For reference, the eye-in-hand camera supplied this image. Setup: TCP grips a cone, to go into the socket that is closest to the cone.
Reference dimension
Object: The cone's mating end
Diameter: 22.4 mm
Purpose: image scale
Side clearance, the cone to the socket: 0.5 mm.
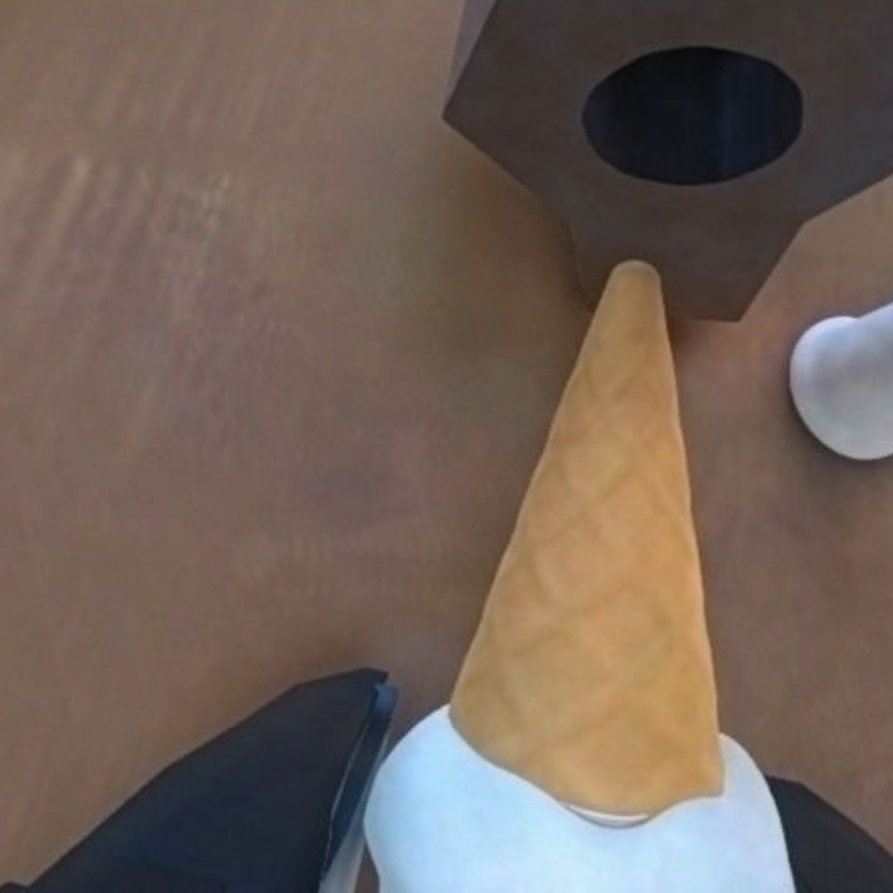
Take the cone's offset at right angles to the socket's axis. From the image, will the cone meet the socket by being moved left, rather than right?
No

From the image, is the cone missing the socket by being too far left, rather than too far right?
Yes

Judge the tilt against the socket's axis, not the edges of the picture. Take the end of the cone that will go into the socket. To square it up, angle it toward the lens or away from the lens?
Away from the lens

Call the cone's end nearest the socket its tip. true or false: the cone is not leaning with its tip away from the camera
true

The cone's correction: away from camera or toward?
Toward the camera.

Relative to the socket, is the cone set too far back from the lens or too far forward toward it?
Too far back from the lens, 10.5 mm.
